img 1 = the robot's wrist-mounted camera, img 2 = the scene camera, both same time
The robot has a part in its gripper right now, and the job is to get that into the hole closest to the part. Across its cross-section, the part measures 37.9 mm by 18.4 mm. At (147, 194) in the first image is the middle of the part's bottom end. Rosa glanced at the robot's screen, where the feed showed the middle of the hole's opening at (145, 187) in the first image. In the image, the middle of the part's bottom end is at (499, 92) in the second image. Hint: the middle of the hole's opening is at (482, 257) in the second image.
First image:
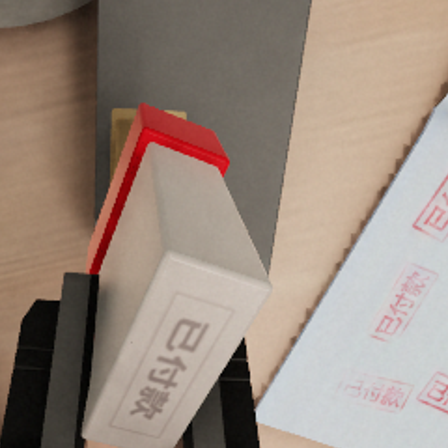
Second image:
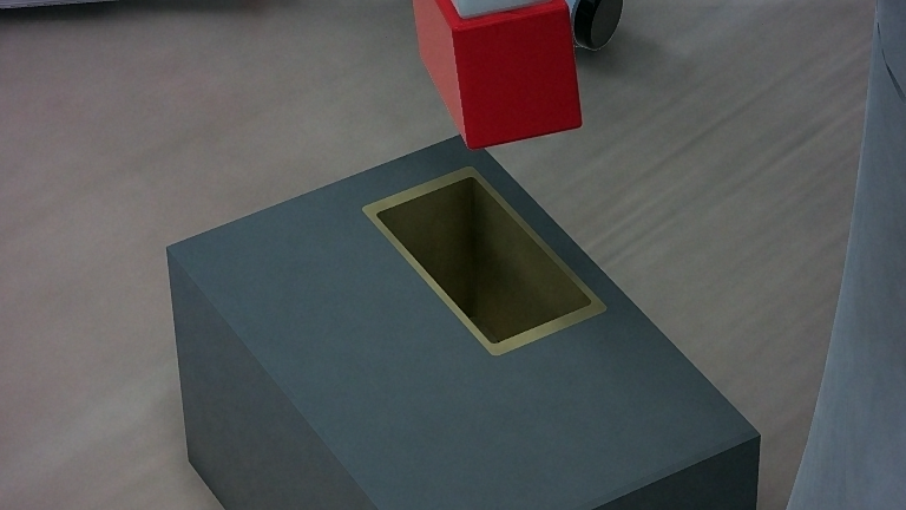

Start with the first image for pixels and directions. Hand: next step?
Swing the part's rear end 14° up in the image, pivoting on its leading end. Roll it 17° counterclockwise, as seen from its rear end. Move the part 2.1 mm right and 2.8 mm down in the image. Then push it straight in.
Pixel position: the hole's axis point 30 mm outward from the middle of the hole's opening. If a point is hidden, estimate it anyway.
(153, 202)
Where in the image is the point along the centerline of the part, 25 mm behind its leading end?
(152, 239)
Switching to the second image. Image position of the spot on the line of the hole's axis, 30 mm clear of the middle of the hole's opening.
(479, 115)
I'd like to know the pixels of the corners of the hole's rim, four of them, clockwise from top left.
(374, 213), (472, 175), (593, 303), (492, 345)
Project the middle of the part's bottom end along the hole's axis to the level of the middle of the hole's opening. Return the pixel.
(502, 262)
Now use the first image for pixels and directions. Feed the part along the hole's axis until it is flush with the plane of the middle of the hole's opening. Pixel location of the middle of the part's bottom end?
(138, 178)
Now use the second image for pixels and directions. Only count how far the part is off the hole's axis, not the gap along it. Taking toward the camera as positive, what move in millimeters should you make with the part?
-1.2 mm
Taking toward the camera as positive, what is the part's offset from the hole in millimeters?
1.2 mm
